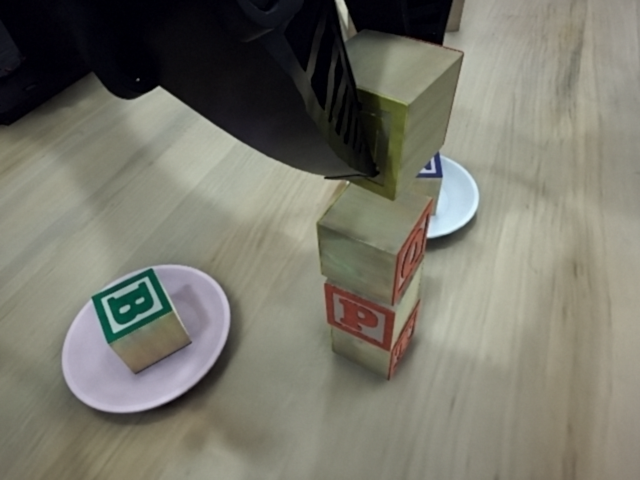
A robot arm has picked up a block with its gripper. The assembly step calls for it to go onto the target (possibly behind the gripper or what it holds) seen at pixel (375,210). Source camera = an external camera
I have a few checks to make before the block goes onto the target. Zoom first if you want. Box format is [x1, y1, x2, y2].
[190, 30, 520, 360]
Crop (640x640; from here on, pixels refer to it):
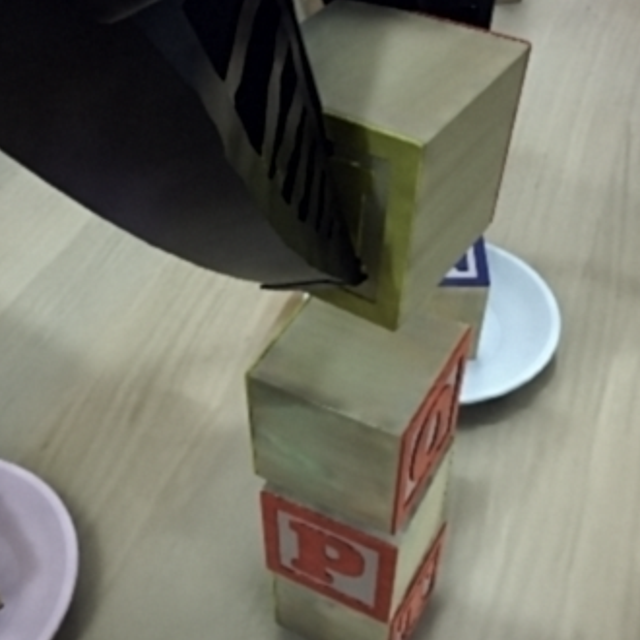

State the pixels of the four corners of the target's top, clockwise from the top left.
[322, 275], [474, 325], [406, 438], [242, 374]

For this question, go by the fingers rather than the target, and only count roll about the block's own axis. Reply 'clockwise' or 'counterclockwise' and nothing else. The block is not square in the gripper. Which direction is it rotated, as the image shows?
clockwise

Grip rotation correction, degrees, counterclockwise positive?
+7°

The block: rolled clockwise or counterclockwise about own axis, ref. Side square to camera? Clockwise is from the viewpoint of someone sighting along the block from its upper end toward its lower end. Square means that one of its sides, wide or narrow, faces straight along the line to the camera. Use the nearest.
clockwise

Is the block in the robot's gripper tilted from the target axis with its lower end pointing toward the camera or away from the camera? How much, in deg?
0 degrees

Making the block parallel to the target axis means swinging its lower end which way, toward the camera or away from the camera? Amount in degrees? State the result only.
0 degrees

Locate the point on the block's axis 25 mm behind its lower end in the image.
[375, 87]

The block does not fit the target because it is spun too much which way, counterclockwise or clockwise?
clockwise

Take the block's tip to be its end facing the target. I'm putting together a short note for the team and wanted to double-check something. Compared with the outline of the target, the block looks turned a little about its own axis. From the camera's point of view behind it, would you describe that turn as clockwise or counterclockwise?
Clockwise

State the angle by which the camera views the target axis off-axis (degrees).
45 degrees

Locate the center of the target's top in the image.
[360, 349]

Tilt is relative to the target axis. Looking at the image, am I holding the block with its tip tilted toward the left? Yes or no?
Yes

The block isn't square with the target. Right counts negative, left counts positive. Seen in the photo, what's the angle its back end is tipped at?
-2°

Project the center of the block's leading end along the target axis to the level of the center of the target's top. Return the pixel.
[357, 348]

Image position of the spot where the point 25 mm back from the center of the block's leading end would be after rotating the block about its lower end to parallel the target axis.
[369, 88]

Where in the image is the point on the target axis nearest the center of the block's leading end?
[365, 243]

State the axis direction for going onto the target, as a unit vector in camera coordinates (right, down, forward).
[0.06, 0.66, 0.75]

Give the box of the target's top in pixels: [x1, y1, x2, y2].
[242, 275, 474, 438]

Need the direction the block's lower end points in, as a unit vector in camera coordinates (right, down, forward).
[0.03, 0.66, 0.75]

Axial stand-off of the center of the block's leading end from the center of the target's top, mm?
23 mm
